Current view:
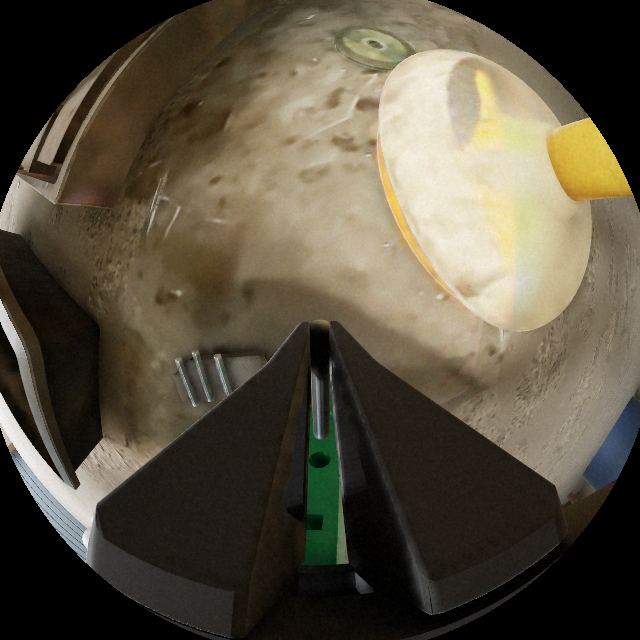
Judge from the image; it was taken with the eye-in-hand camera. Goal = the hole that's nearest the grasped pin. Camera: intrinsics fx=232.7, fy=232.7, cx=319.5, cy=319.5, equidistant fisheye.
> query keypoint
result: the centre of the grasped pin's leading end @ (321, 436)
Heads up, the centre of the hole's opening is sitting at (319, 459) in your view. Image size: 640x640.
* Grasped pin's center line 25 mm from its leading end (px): (320, 391)
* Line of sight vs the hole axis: 41°
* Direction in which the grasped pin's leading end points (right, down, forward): [0.02, 0.96, 0.28]
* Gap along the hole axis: 21.0 mm
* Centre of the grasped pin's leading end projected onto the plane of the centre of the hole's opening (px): (327, 463)
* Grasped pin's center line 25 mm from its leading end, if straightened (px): (313, 391)

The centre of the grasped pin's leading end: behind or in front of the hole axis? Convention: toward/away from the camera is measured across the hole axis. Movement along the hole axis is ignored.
In front

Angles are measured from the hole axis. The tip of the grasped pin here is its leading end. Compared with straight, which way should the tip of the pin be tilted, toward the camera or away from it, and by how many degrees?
Toward the camera, 2°

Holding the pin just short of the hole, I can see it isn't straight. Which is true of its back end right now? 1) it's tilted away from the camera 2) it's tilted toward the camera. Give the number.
2

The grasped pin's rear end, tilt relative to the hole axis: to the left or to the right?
Right

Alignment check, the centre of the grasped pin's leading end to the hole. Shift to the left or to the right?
Left

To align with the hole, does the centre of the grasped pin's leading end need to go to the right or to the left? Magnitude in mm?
3.3 mm left
